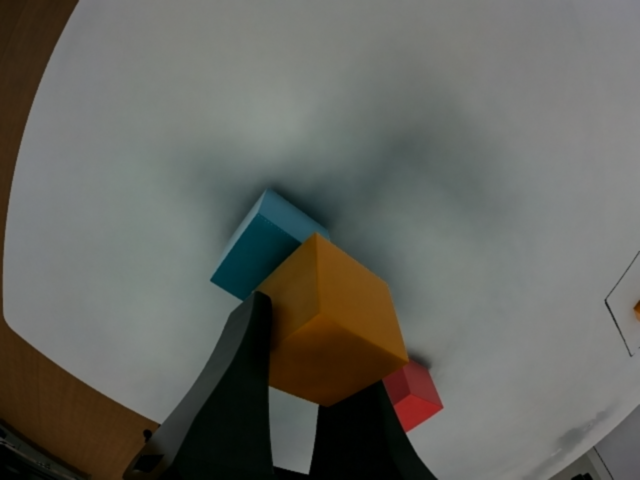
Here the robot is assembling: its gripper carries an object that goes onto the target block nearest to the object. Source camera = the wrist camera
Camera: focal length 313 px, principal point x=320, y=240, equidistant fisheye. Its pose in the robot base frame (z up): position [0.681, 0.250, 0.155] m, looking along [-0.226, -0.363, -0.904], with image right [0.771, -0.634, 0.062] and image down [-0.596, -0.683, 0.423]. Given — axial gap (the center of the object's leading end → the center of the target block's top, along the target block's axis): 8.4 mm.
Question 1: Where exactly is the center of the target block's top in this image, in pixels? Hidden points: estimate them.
x=270, y=275
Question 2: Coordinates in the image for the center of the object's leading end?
x=319, y=288
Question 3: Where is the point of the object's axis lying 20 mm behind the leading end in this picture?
x=321, y=325
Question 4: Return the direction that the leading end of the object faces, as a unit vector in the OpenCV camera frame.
[-0.04, -0.56, 0.83]
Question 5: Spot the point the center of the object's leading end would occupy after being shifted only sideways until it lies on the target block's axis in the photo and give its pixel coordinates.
x=268, y=285
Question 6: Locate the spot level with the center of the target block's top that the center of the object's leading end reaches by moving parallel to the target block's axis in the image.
x=318, y=277
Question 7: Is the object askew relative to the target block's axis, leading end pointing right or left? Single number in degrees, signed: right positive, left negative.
+1
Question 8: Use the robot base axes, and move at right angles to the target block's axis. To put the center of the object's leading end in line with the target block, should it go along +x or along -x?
-x
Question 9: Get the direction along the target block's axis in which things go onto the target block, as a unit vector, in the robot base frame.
[0.00, 0.00, -1.00]
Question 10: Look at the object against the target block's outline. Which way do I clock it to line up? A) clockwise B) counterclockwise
B
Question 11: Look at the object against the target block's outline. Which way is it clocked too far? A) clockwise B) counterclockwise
A
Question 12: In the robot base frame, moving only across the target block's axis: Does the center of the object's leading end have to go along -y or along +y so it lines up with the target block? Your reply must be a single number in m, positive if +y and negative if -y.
+0.0145
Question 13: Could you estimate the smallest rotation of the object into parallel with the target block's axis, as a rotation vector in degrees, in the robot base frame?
[-6, 7, 0]
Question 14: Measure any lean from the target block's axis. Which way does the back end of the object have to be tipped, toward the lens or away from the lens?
Toward the lens
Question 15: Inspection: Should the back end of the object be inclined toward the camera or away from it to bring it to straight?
The back end should be inclined 9° toward the camera.
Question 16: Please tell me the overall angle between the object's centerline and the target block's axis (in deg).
9°
